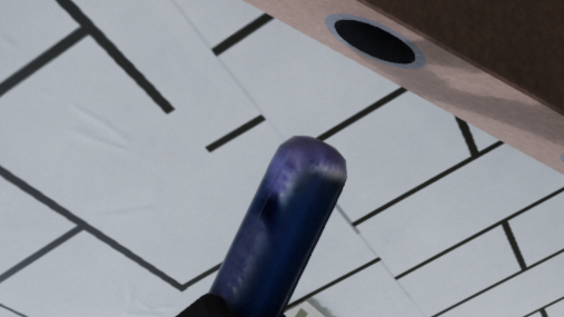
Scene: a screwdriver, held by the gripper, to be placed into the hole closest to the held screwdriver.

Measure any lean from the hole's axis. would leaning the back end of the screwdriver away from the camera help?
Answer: no
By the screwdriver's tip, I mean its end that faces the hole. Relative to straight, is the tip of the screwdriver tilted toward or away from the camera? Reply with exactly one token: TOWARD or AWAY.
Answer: TOWARD
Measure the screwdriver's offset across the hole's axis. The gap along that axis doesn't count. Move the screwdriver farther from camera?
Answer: No
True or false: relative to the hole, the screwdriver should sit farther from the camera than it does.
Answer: False
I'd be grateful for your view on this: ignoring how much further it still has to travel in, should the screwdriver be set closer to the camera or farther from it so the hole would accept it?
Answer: closer
